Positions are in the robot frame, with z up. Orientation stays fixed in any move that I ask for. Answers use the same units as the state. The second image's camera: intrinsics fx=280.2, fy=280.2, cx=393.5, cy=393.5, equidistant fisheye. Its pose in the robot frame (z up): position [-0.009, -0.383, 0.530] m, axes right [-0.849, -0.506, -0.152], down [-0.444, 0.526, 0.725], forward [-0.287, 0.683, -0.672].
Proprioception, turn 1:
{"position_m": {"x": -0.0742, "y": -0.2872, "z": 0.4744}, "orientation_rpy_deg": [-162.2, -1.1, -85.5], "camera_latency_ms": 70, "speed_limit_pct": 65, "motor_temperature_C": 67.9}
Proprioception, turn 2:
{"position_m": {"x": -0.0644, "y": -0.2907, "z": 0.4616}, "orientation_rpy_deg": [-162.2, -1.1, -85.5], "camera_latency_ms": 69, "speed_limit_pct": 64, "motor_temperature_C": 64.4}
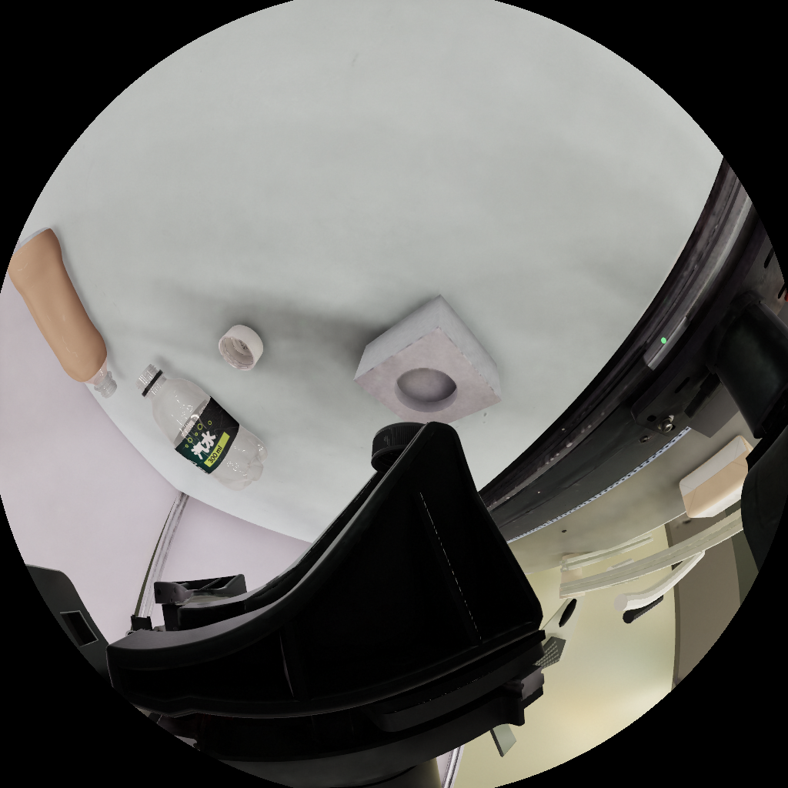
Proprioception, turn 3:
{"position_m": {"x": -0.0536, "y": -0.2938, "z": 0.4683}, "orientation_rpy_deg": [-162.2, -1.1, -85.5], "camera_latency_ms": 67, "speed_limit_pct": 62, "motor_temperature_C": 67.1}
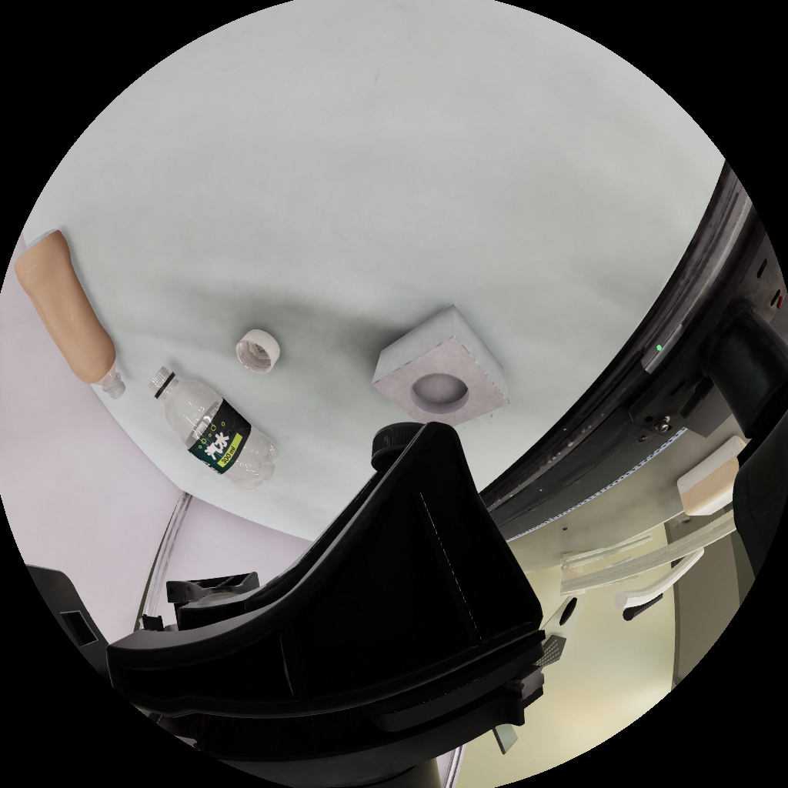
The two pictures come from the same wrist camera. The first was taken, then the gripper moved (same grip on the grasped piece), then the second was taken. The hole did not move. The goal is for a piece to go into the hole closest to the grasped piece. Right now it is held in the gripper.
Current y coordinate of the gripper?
-0.2938 m
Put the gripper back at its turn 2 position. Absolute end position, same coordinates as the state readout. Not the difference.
{"x": -0.0644, "y": -0.2907, "z": 0.4616}
